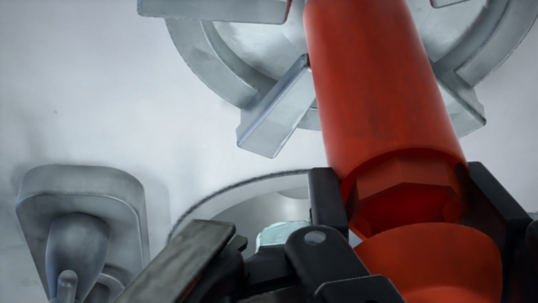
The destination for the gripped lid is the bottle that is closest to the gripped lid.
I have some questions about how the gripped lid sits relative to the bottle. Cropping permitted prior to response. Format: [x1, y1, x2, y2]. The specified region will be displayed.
[240, 13, 530, 303]
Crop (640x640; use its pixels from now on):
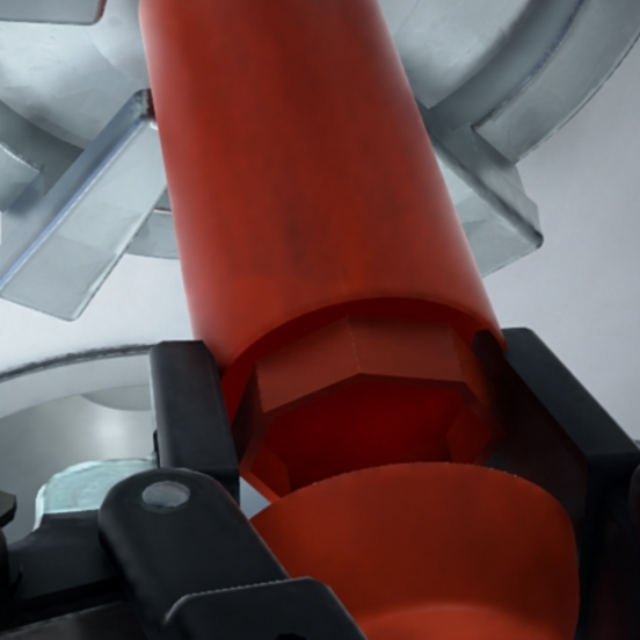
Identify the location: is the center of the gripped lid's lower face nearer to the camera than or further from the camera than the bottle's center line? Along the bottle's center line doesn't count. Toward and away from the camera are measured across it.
nearer
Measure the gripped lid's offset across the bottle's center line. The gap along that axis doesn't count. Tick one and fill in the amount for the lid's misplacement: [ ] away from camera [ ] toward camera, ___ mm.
Toward camera, 5.2 mm
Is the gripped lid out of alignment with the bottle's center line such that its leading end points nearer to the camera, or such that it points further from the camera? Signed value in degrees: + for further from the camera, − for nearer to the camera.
1
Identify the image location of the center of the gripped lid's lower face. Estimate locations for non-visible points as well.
(390, 562)
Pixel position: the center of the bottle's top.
(370, 453)
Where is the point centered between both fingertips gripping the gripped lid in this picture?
(335, 405)
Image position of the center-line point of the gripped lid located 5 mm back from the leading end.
(399, 607)
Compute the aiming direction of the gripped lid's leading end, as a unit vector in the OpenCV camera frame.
[-0.01, -0.75, 0.66]
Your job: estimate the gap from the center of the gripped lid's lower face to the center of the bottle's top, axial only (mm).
16.6
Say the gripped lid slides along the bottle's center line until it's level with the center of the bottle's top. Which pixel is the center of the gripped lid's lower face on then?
(364, 427)
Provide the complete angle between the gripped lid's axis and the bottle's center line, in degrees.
1
